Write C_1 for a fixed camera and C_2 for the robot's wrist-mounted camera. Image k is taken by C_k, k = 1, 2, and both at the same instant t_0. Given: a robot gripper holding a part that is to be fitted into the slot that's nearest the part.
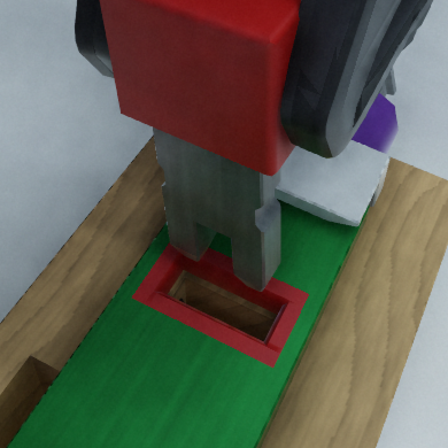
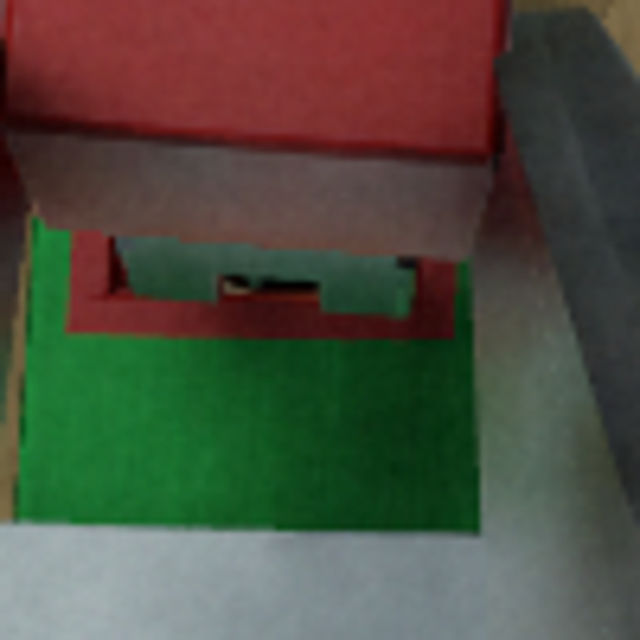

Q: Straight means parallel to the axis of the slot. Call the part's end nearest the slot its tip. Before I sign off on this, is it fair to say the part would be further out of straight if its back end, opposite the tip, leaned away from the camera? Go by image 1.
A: Yes

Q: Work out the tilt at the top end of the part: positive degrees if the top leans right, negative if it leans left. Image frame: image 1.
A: -3°

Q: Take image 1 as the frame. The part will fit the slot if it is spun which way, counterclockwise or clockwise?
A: counterclockwise

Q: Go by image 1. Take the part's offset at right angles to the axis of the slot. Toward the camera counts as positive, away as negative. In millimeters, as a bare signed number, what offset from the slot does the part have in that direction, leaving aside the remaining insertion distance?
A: -3.1
